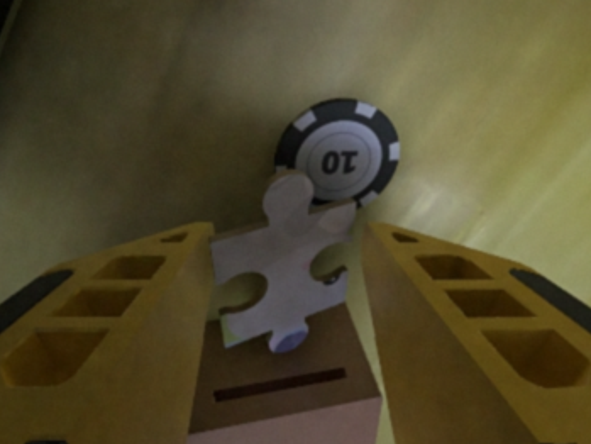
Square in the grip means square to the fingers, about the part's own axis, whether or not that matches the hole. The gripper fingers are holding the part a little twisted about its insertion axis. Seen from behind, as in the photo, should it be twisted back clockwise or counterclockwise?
Clockwise
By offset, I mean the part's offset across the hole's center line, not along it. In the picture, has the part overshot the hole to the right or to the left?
It has overshot to the right.
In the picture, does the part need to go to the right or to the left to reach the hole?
It needs to go to the left.
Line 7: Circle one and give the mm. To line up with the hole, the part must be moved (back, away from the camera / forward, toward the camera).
Forward, toward the camera, 10.6 mm
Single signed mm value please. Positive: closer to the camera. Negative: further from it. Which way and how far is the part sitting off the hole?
-10.6
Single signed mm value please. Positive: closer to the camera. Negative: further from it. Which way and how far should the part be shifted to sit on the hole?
10.6
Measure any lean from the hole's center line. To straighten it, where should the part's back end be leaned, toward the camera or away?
It should be leaned away from the camera.
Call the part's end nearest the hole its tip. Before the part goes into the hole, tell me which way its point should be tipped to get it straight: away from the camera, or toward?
Toward
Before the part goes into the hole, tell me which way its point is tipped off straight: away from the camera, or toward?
Away
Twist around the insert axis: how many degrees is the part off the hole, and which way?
13.3°, counterclockwise
